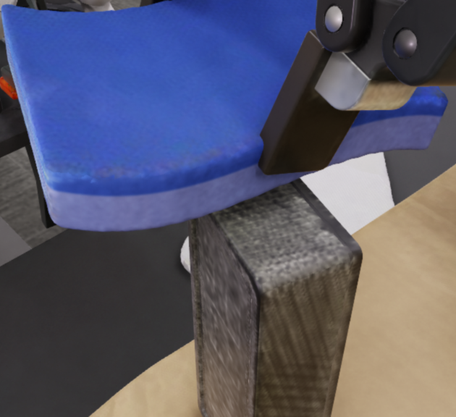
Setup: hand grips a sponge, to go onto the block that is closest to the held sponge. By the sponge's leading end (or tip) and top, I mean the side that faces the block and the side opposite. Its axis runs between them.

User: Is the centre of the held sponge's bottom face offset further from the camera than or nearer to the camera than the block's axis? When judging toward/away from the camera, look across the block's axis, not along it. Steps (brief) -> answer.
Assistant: Leading end at (224, 113), block at (269, 208)
Gap along the axis ≈ 11.9 mm
Pushed straight on, it lands at (224, 146)
Its miss has a component of 60.9 px further from the camera
Scale that way ≈ 2.15 px/mm
Offset = 60.9 / 2.15 = 28.3 mm
Answer: Further

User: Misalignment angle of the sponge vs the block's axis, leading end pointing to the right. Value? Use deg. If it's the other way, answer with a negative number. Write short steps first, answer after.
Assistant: Leading end at (224, 113)
20 mm back along its center line: (234, 56)
If it were straight, that would be at (224, 51)
The difference has a component of 9.8 px to the right
At about 3.66 px/mm, that's 9.8 / 3.66 = 2.7 mm
Its top leans asin(2.7 / 20) = 8° that way, so its leading end points to the left
Answer: -8

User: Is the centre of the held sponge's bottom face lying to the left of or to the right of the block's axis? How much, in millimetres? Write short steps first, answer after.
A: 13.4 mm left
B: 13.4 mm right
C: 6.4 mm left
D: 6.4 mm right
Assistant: Leading end at (224, 113), block at (269, 208)
Gap along the axis ≈ 11.9 mm
Pushed straight on, it lands at (224, 146)
Its miss has a component of 46.0 px to the left
Scale that way ≈ 3.44 px/mm
Offset = 46.0 / 3.44 = 13.4 mm
Answer: A

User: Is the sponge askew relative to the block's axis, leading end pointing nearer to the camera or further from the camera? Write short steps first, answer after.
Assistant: If it were straight, the sponge would be seen about 57° from end-on
It's seen about 52° from end-on
Its top leans 57 - 52 = 5° nearer to the camera, so its leading end points further from the camera
Answer: Further

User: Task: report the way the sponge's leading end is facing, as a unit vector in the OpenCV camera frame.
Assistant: [-0.17, 0.68, 0.71]
